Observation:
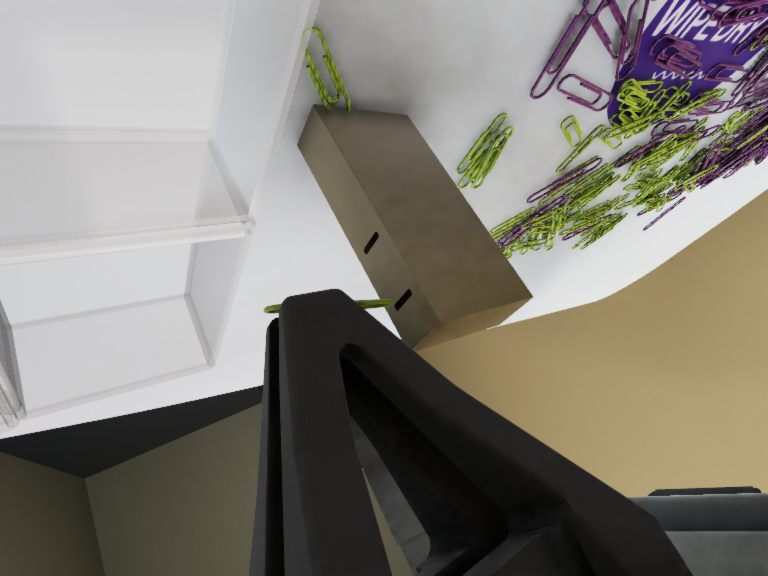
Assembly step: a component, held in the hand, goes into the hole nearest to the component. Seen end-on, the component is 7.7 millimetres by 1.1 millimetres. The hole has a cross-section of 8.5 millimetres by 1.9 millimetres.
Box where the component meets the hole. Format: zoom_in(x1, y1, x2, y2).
zoom_in(350, 240, 450, 340)
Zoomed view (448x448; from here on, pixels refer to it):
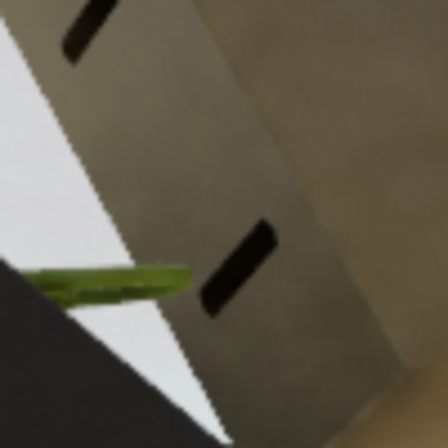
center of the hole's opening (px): (237, 268)
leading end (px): (181, 282)
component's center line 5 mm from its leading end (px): (106, 286)
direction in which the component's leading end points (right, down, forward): [0.82, -0.02, 0.57]
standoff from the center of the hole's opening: 4.4 mm
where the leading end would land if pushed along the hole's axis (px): (239, 270)
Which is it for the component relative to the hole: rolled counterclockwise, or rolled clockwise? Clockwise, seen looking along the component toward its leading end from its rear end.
clockwise
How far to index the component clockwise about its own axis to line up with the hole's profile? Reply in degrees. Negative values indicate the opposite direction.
-21.9
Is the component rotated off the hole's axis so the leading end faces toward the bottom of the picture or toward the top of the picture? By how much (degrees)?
down, 7.5°
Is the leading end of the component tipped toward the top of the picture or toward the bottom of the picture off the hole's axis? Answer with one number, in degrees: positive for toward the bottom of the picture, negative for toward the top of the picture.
+7.5
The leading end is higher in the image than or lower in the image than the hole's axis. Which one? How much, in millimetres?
lower, 0.1 mm
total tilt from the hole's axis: 8.0°
